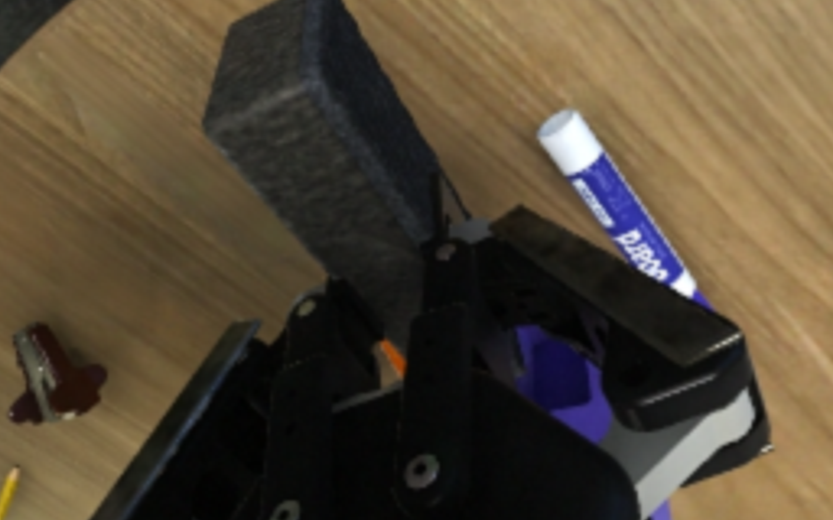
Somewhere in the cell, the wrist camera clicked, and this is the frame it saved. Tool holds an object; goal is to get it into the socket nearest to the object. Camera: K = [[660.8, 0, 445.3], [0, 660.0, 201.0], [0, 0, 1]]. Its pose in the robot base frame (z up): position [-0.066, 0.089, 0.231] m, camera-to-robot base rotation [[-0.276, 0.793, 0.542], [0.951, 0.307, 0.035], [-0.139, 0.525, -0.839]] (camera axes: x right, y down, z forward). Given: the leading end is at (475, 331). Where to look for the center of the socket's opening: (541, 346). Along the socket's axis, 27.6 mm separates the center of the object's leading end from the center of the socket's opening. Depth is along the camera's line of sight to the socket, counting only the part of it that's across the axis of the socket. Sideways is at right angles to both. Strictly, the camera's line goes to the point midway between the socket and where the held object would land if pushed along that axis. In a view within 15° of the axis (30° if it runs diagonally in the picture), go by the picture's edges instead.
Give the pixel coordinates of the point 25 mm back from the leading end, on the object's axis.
(445, 290)

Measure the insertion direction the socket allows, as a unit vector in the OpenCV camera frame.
[0.43, 0.64, 0.64]

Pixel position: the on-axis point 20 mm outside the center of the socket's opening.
(522, 318)

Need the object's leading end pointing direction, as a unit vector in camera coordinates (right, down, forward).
[0.41, 0.66, 0.63]

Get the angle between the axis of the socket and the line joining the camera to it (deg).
36

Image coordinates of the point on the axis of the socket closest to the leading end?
(515, 306)

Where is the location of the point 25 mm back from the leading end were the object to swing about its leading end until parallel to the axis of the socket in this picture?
(444, 291)

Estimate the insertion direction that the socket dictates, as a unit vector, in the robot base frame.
[0.74, 0.63, -0.25]

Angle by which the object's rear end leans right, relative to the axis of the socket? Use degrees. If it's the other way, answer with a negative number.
1

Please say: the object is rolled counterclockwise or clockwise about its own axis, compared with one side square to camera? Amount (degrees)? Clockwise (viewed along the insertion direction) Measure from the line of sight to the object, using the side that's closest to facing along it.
20° clockwise

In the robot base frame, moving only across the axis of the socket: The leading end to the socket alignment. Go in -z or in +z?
-z

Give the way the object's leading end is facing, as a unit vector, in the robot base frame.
[0.75, 0.61, -0.24]

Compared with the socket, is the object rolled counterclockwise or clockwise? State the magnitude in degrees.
10° counterclockwise

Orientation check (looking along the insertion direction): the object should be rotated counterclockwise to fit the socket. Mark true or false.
False

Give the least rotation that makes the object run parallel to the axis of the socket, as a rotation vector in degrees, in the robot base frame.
[0, 1, 1]
